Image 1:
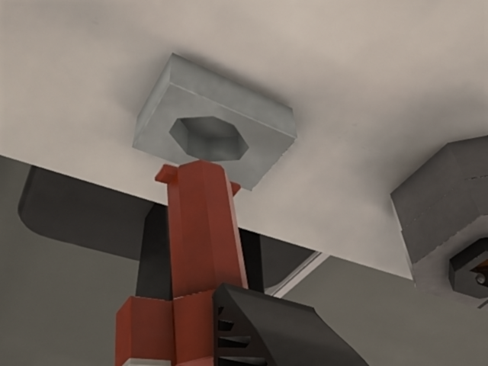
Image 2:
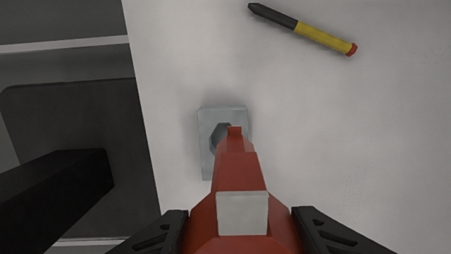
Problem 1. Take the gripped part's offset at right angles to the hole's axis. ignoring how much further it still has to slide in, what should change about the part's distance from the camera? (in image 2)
make it farther

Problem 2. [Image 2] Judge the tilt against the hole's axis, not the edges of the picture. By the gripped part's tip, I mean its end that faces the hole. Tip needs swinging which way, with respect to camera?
Away from the camera.

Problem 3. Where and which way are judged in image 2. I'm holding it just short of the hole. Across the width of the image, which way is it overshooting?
To the right.

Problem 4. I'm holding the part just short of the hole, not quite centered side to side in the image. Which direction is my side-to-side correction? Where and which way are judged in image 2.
Leftward.

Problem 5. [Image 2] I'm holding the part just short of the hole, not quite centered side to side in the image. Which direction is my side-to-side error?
Rightward.
